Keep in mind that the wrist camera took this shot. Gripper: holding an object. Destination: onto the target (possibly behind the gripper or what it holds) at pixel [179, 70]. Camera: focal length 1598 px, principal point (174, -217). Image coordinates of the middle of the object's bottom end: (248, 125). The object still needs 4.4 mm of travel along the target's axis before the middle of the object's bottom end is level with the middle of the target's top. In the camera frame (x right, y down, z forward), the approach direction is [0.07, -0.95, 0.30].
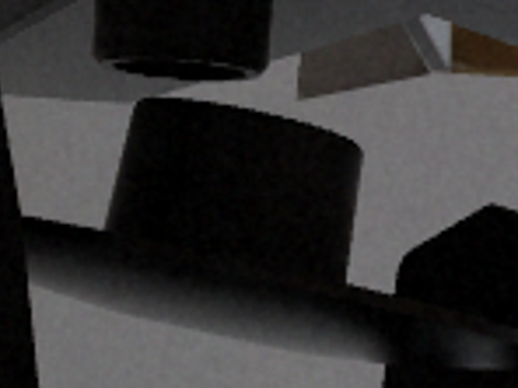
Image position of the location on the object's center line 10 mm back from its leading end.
(225, 249)
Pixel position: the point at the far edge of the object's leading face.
(245, 139)
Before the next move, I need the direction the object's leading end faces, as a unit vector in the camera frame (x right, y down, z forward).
[0.21, -0.92, 0.32]
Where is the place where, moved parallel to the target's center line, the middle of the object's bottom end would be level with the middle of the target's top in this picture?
(252, 71)
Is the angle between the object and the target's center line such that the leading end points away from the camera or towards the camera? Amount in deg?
2° away
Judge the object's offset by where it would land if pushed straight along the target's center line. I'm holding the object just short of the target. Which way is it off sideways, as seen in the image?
Right.
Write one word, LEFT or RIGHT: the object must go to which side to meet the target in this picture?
LEFT
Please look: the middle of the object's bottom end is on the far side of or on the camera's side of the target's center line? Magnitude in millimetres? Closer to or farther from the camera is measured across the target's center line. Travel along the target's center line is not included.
Unclear from this view: somewhere between 9 mm to the camera's side and 2 mm to the far side. I'd look again from closer, or from another side.
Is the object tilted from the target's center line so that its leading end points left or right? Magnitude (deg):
8° right
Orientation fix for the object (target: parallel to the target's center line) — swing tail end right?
Yes
